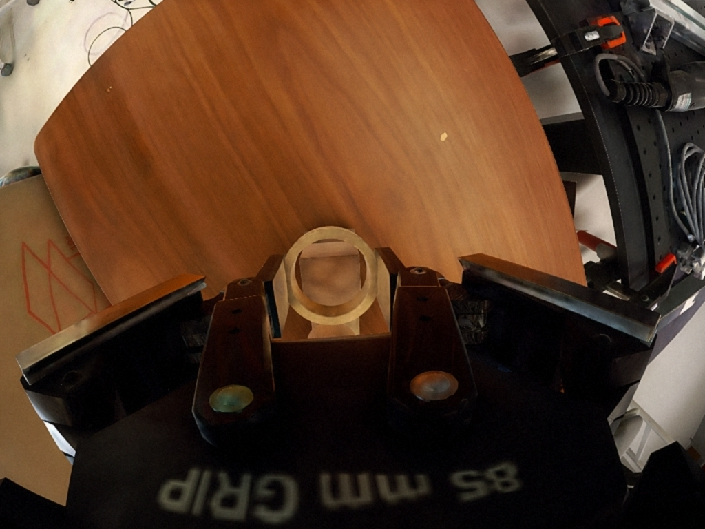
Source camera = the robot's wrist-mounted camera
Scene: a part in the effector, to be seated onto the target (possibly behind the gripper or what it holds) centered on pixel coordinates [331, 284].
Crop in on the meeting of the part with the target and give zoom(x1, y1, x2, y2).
zoom(220, 180, 390, 350)
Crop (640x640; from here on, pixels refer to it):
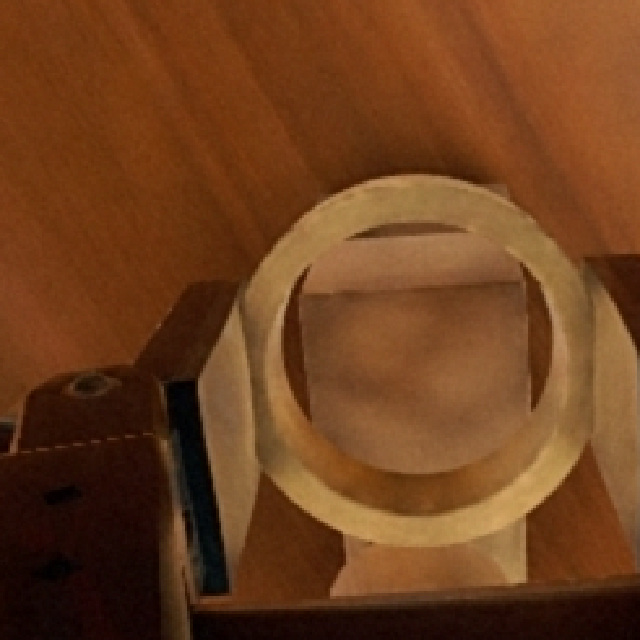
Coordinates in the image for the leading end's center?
[417, 343]
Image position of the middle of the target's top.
[419, 395]
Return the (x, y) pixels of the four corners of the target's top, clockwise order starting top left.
[295, 295], [525, 278], [536, 489], [320, 503]
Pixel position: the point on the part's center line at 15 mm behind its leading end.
[417, 372]
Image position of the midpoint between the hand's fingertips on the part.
[418, 347]
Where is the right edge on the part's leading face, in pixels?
[585, 347]
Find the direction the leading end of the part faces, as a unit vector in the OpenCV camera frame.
[-0.07, -0.18, 0.98]
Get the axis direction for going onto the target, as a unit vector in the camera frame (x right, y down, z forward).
[-0.06, -0.30, 0.95]
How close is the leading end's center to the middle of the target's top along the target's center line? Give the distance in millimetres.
5 mm
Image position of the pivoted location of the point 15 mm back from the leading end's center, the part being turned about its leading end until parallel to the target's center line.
[415, 387]
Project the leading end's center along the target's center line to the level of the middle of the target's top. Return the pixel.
[417, 329]
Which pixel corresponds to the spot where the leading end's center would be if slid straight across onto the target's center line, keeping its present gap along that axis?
[418, 411]
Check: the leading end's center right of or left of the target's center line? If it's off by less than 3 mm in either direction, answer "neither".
neither
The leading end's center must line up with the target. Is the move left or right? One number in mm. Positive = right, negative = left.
0
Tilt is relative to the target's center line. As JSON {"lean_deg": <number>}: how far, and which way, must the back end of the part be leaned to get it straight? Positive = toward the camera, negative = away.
{"lean_deg": -7}
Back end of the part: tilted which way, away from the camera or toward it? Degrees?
Toward the camera, 7°
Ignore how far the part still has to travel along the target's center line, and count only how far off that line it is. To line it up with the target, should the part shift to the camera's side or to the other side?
the other side
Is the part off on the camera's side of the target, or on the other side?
the camera's side
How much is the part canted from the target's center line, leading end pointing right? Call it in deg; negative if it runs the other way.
0
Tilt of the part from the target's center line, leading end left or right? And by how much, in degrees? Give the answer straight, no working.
0°
